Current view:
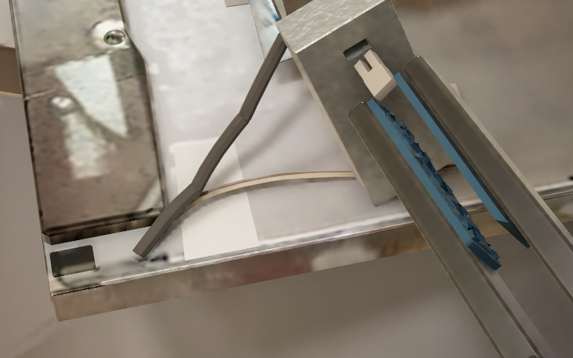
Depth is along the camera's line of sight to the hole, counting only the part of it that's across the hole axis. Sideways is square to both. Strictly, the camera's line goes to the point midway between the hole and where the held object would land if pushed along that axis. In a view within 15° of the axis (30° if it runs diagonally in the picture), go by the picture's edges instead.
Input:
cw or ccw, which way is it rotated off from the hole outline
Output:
ccw
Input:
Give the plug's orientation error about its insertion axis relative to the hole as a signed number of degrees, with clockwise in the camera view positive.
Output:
-22°
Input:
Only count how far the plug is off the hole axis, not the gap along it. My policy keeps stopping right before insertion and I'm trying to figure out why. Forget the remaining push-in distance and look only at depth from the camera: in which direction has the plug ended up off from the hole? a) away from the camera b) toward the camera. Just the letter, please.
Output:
a
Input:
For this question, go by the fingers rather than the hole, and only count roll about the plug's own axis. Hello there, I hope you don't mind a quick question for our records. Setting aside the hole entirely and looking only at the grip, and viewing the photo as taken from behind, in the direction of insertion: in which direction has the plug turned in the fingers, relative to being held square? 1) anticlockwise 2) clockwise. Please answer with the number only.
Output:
1
